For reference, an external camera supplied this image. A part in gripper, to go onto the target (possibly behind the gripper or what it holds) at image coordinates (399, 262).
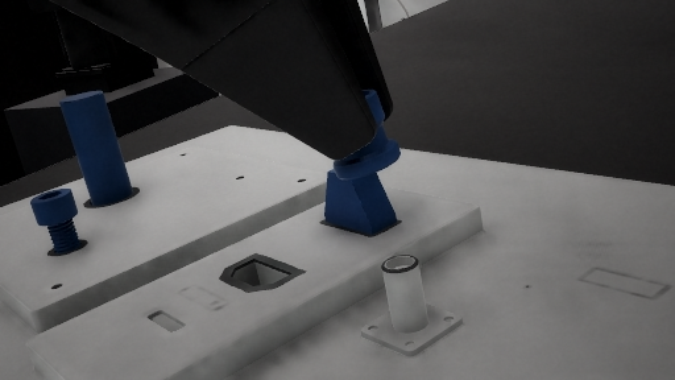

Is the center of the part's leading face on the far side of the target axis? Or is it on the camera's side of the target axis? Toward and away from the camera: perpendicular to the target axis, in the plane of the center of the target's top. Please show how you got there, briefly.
Bottom at (369, 166), target at (399, 262)
Gap along the axis ≈ 22.8 mm
Pushed straight on, it lands at (386, 261)
Its miss has a component of 3.5 px away from the camera
Scale that way ≈ 1.88 px/mm
Offset = 3.5 / 1.88 = 1.9 mm
Answer: Far side

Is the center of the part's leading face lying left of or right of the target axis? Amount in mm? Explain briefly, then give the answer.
Bottom at (369, 166), target at (399, 262)
Gap along the axis ≈ 22.8 mm
Pushed straight on, it lands at (386, 261)
Its miss has a component of 12.3 px left
Scale that way ≈ 4.46 px/mm
Offset = 12.3 / 4.46 = 2.8 mm
Answer: Left, 2.8 mm

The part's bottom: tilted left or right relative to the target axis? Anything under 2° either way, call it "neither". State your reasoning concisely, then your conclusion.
Bottom at (369, 166)
10 mm back along its center line: (353, 123)
If it were straight, that would be at (361, 121)
The difference has a component of 8.0 px left
At about 4.72 px/mm, that's 8.0 / 4.72 = 1.7 mm
Its tail end leans asin(1.7 / 10) = 10° that way, so its bottom points right
Answer: Right

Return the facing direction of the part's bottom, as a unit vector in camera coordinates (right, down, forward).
[0.35, 0.90, 0.26]
